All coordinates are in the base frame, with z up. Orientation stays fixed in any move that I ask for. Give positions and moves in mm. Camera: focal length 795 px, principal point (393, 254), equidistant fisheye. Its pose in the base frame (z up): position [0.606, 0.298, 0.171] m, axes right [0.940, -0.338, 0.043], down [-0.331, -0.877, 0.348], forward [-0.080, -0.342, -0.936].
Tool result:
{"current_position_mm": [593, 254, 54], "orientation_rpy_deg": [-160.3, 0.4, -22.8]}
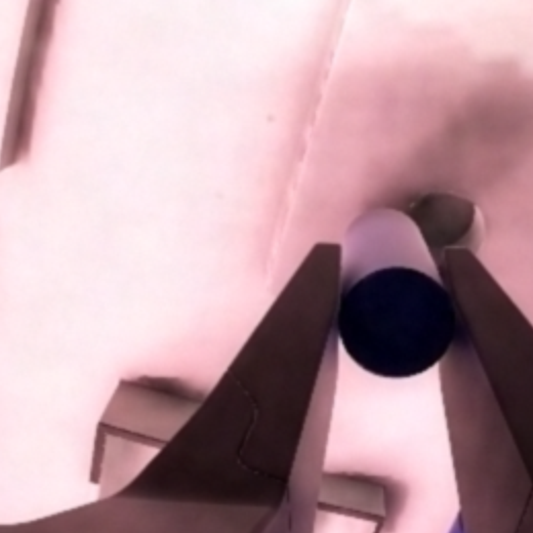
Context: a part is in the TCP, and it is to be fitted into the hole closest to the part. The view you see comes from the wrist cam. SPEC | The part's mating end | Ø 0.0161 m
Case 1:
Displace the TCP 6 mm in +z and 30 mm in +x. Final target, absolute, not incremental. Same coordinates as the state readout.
[623, 254, 60]

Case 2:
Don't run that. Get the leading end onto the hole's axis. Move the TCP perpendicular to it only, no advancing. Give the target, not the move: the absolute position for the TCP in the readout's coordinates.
[605, 251, 54]

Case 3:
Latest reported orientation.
[-160.3, 0.4, -22.8]
